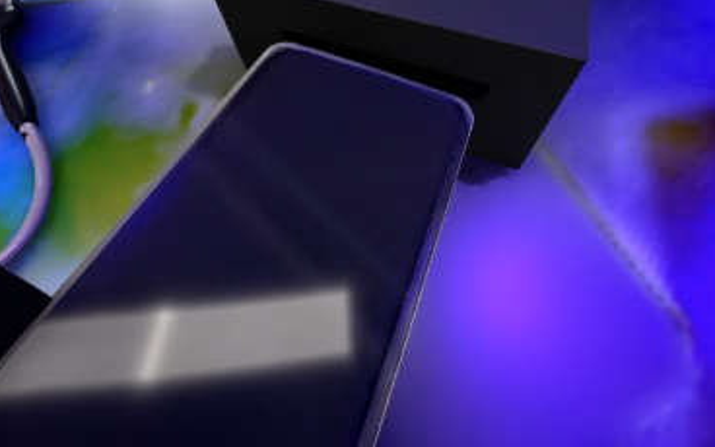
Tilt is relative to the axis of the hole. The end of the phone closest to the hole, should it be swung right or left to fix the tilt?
It should be swung left.
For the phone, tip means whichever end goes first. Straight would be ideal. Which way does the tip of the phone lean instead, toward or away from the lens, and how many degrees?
Away from the lens, 2.4°
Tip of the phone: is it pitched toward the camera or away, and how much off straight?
Away, 2.4°
